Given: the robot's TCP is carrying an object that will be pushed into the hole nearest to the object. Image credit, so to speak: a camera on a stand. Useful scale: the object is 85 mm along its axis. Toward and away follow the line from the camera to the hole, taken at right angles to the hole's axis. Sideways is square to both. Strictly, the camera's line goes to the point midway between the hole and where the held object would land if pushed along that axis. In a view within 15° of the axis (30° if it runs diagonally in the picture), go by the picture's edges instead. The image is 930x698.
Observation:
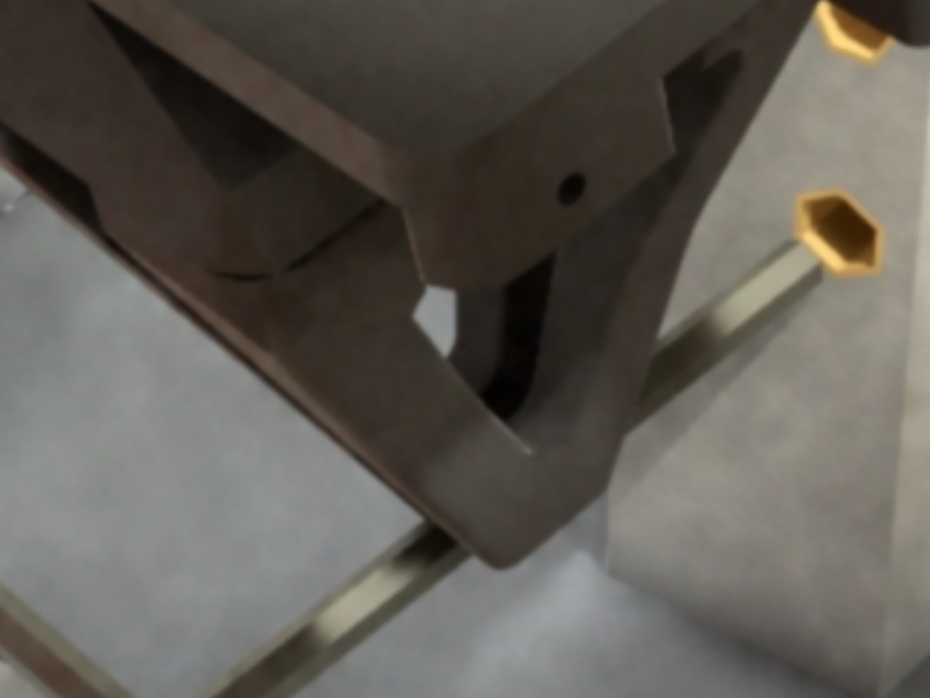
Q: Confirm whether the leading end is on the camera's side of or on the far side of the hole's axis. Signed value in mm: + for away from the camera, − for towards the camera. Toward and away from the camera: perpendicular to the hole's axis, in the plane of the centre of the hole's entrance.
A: 5
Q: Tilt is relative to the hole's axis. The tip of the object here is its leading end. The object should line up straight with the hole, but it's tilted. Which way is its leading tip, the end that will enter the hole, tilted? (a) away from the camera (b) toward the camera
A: b
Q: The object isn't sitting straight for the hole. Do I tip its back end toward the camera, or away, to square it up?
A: Toward
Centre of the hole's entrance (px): [838, 233]
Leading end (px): [805, 260]
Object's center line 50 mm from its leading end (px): [423, 549]
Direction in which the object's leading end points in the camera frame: [0.75, -0.55, 0.38]
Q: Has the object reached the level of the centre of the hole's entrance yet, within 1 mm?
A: Yes
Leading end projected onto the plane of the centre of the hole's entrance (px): [809, 257]
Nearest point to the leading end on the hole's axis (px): [834, 237]
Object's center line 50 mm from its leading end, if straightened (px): [501, 522]
